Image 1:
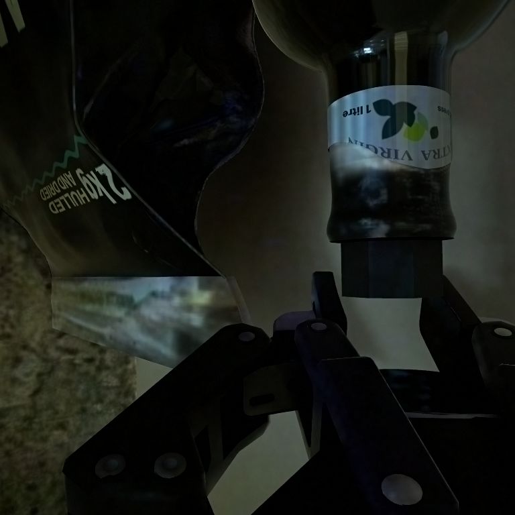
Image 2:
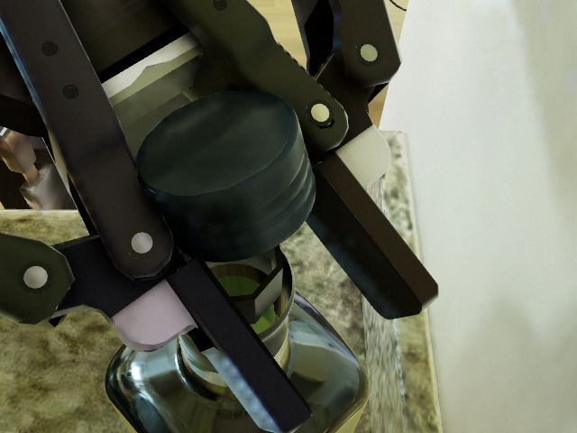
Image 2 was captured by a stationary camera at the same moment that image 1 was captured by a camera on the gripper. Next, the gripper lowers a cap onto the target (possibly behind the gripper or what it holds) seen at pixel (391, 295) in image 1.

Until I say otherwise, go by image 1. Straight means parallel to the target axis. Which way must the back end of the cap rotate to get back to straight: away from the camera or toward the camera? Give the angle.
Away from the camera, 21°
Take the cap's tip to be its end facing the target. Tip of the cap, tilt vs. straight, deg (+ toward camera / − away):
-21°
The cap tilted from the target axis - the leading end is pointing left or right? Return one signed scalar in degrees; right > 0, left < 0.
-1
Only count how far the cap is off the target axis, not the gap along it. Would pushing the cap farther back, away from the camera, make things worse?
Yes
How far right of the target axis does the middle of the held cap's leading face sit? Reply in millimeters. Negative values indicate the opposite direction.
1.8
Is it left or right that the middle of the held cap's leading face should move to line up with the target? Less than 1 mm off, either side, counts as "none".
Left
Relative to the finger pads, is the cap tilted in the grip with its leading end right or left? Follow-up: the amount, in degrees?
Right, 1°
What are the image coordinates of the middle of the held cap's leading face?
(399, 378)
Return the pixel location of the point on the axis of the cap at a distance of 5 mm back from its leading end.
(400, 397)
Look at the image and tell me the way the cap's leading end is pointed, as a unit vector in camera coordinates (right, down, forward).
[0.06, -0.93, 0.36]
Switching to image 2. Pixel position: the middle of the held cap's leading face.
(240, 203)
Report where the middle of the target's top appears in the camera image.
(227, 253)
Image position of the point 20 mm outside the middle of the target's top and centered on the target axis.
(223, 208)
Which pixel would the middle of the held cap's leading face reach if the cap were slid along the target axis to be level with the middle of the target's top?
(242, 255)
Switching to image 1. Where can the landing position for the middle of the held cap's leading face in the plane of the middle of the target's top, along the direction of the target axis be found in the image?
(397, 294)
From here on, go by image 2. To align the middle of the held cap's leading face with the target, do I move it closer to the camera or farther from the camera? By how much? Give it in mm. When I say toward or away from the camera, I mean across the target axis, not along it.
Farther, 0.8 mm
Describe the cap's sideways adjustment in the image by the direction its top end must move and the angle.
Right, 14°
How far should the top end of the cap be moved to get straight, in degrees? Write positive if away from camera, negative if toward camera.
-15°
